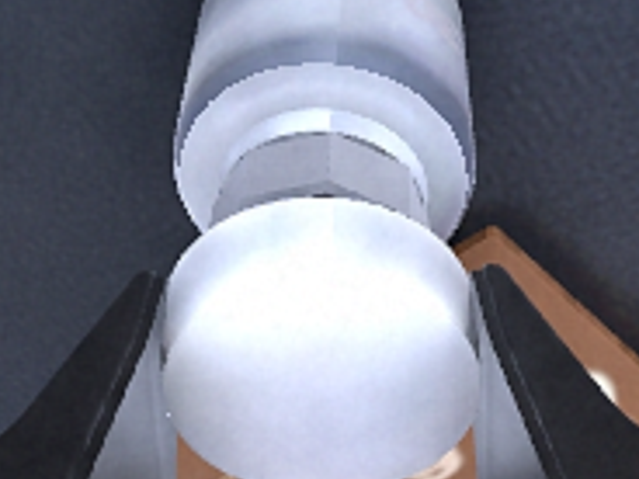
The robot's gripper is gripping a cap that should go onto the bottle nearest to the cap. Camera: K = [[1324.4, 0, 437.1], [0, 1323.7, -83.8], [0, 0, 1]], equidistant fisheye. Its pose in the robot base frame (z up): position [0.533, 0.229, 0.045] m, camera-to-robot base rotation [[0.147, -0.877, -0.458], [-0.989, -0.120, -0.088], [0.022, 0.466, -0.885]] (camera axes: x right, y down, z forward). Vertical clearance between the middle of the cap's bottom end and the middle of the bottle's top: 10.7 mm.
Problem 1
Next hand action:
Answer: Swing the cap's tail end 3 deg left and 2 deg away from the camera, pivoting on its leading end. Move the cap 5.2 mm away from the camera. Then slide it straight on.
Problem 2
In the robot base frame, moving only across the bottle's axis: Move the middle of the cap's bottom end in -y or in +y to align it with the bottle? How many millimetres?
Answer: 0.2 mm +y
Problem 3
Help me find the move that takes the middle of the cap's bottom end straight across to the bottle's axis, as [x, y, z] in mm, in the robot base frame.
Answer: [-5.2, 0.2, 0.0]
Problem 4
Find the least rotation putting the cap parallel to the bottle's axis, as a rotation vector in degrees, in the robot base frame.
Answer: [-3, -2, 0]
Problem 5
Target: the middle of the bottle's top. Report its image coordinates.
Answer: [317, 267]
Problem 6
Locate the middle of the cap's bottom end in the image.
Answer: [319, 307]
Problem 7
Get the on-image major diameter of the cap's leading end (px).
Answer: 305
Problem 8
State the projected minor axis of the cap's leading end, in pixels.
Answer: 223
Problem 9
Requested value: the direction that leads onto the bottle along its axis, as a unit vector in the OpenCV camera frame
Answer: [-0.02, -0.47, 0.88]
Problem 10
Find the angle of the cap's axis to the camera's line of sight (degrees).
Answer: 43
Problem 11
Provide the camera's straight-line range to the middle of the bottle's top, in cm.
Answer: 12.9 cm
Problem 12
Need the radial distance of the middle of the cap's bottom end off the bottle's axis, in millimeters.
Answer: 5.2
